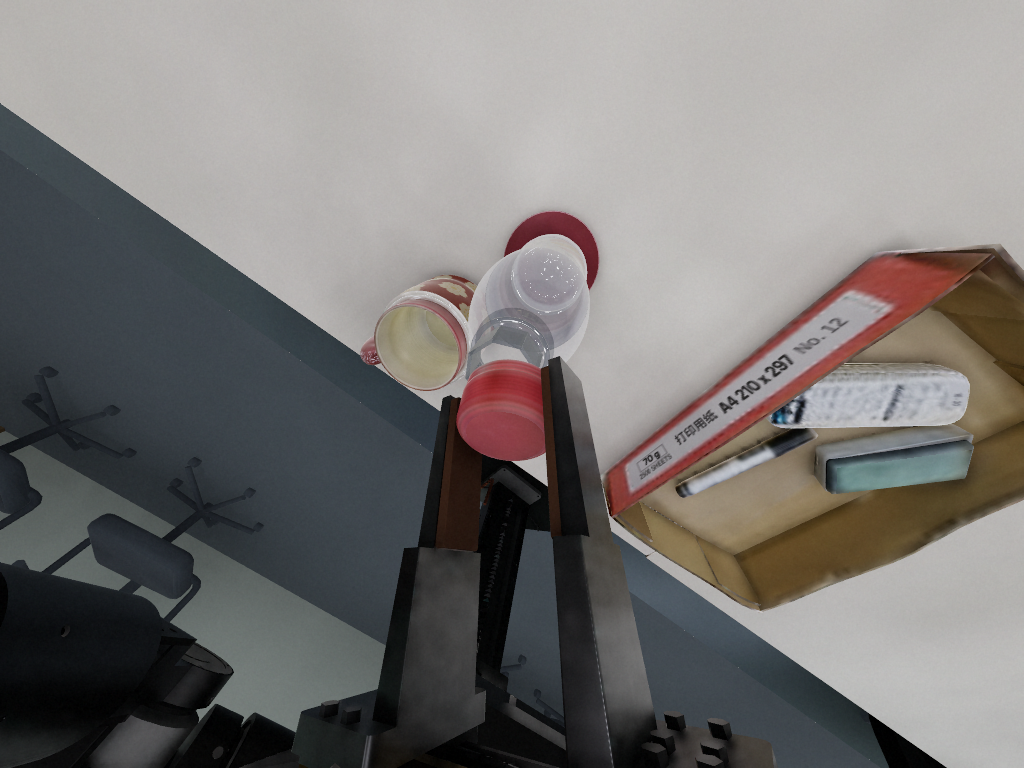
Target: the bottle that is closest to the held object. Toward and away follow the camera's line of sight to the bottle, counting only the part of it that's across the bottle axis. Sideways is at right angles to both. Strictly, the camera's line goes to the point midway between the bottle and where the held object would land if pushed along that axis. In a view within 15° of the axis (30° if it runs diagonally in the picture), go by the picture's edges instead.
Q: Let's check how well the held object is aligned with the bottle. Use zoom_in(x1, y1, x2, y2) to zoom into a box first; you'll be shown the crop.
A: zoom_in(410, 300, 590, 480)
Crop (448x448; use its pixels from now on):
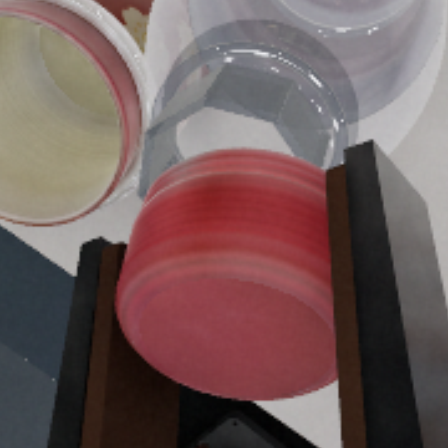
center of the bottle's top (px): x=225, y=186
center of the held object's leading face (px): x=255, y=233
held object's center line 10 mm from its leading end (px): x=245, y=289
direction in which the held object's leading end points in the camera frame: [0.13, -0.71, 0.70]
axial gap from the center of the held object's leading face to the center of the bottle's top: 5.6 mm
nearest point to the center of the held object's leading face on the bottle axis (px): x=216, y=204
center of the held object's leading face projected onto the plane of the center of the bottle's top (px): x=263, y=214
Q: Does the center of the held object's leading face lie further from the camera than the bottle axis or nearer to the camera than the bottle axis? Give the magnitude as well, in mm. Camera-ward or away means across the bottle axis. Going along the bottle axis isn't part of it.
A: 1.8 mm further
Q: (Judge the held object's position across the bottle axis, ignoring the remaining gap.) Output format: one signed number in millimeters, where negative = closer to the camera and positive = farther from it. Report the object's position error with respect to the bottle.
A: 1.8
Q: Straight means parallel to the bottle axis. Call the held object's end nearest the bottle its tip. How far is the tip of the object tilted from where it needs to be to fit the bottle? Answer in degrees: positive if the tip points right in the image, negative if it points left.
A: -9°
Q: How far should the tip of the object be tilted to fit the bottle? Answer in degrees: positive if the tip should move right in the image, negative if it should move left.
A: +9°
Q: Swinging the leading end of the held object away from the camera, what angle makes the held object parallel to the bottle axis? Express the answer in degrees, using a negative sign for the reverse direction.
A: 14
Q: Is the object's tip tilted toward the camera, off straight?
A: Yes.
